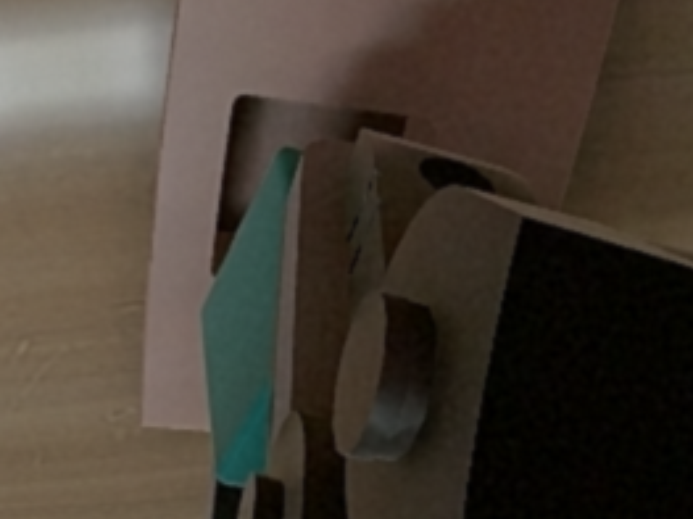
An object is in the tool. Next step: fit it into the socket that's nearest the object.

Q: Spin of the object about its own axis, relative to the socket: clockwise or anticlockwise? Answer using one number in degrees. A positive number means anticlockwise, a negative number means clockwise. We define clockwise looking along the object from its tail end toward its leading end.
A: -13

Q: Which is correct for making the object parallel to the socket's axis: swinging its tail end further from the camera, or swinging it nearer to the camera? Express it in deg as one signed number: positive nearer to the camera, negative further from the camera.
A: 12

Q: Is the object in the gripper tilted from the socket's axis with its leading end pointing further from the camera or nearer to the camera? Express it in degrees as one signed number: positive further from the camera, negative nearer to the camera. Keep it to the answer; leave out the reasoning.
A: -12
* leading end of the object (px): (339, 258)
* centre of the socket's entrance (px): (321, 201)
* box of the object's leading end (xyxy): [196, 137, 485, 350]
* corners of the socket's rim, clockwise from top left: (233, 92), (440, 120), (398, 294), (209, 278)
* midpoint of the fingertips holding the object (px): (353, 345)
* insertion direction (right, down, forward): [-0.21, -0.38, 0.90]
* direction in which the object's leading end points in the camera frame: [-0.24, -0.55, 0.80]
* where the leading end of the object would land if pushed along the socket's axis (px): (321, 202)
